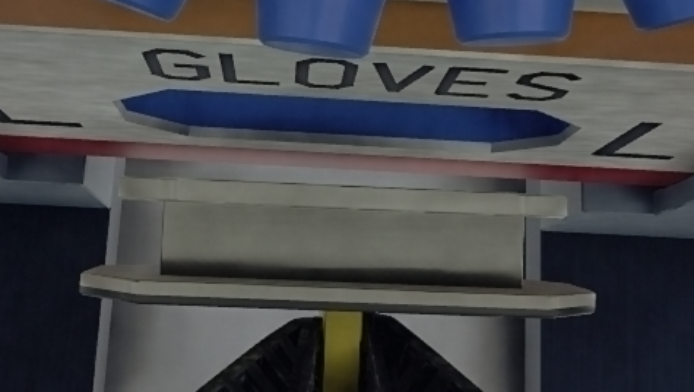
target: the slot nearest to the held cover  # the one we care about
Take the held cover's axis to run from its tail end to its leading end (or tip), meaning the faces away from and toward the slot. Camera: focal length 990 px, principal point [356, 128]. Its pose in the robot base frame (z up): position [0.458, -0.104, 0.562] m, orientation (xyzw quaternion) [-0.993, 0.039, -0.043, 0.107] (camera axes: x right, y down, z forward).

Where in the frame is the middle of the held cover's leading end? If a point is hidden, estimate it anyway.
[344, 186]
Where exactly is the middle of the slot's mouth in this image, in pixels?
[346, 123]
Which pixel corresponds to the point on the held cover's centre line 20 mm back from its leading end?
[336, 361]
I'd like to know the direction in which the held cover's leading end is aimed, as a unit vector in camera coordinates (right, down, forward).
[0.04, -1.00, 0.07]
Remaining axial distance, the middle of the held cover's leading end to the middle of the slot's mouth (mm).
10 mm
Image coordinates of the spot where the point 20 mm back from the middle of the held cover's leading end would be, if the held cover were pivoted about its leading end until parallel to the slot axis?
[336, 363]
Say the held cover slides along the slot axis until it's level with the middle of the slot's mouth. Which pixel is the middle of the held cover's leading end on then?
[347, 105]
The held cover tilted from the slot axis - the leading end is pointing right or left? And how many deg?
0°
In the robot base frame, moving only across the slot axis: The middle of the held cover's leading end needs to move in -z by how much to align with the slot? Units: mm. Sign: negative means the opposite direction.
10
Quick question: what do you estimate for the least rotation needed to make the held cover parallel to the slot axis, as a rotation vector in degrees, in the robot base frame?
[-8, 1, 0]
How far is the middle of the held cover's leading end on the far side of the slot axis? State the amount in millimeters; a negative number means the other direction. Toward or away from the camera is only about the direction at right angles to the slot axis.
-10
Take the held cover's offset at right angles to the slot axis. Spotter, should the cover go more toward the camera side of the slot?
No
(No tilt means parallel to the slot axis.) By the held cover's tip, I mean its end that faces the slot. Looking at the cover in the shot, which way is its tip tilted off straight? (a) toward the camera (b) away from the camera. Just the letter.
a
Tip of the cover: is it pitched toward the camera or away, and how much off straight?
Toward, 8°
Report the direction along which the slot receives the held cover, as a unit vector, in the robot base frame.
[0.13, 0.99, 0.00]
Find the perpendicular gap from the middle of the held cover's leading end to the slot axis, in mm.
10 mm
